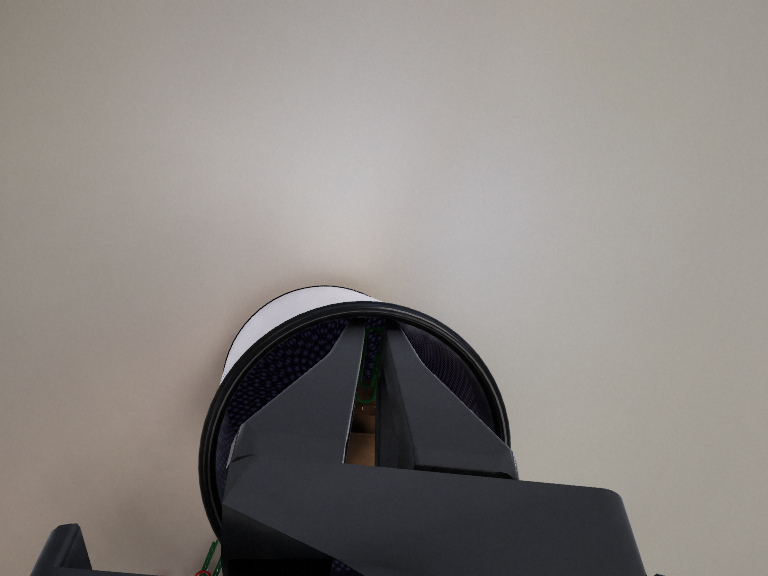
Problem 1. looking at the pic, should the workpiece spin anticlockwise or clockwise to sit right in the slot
anticlockwise
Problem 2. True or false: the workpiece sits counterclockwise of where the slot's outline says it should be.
False.
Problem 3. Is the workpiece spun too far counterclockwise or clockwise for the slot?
Clockwise
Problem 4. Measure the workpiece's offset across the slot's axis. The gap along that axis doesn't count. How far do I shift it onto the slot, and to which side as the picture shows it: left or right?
5.4 mm to the right
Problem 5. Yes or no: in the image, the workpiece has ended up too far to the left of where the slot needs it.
Yes
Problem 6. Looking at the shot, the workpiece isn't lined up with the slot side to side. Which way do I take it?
Right
